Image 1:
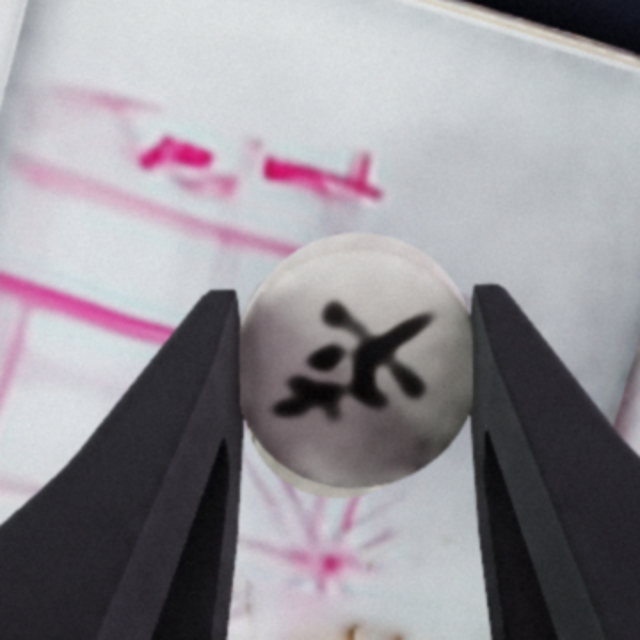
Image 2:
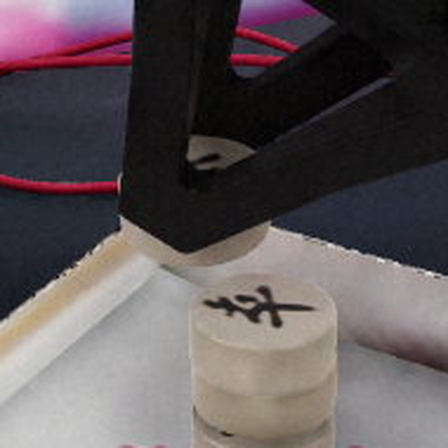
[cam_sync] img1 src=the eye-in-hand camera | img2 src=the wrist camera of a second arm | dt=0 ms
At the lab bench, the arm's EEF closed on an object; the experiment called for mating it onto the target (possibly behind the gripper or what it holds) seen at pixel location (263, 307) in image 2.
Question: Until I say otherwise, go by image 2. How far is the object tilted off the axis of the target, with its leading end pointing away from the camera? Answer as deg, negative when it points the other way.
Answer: +6
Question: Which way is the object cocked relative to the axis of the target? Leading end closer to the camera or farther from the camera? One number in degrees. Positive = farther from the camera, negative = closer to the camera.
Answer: +6
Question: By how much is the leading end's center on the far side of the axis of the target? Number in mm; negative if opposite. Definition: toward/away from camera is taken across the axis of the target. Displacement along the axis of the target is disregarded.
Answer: +2.7
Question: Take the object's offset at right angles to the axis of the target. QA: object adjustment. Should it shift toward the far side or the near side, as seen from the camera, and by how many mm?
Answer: Near side, 2.7 mm
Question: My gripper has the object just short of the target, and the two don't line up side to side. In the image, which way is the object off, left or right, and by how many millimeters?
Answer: Left, 12.2 mm
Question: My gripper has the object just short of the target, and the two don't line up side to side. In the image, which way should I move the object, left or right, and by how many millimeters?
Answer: Right, 12.2 mm
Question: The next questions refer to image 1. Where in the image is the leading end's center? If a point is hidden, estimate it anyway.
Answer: [358, 343]
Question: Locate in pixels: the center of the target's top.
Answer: [346, 404]
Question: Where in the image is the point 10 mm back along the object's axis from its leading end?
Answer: [357, 369]
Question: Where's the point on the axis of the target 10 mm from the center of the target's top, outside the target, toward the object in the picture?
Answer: [354, 432]
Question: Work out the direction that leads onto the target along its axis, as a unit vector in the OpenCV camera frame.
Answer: [-0.18, -0.07, 0.98]
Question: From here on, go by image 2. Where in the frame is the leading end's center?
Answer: [196, 224]
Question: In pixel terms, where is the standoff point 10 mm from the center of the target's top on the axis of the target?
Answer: [264, 259]
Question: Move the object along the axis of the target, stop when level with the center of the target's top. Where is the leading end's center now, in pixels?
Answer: [195, 298]
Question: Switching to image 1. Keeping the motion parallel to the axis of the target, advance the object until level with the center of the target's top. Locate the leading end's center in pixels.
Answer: [345, 310]
